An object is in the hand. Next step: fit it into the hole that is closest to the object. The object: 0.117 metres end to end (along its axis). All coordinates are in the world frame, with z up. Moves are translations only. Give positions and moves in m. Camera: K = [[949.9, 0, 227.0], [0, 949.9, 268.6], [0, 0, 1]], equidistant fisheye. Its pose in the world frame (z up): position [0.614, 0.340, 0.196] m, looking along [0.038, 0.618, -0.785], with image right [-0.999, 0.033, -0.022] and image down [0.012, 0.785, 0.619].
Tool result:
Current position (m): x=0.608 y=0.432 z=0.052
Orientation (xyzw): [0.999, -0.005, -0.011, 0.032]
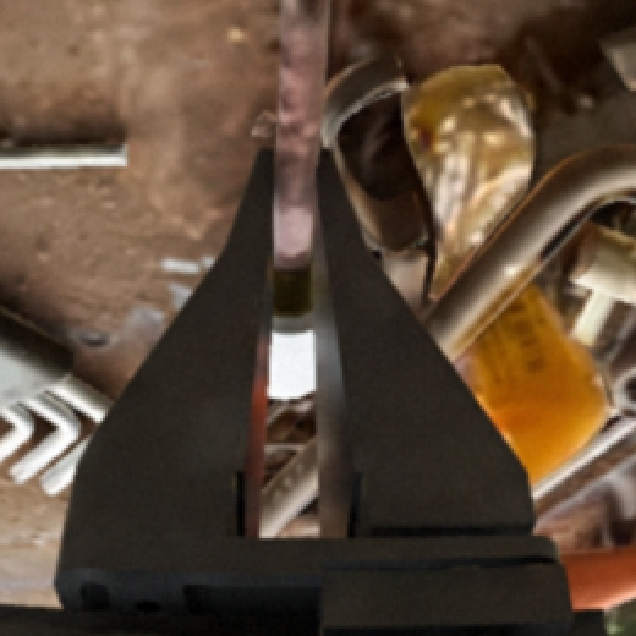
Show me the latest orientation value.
[0.999, -0.005, -0.011, 0.032]
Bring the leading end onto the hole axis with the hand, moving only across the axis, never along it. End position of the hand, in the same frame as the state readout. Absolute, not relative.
x=0.608 y=0.434 z=0.056
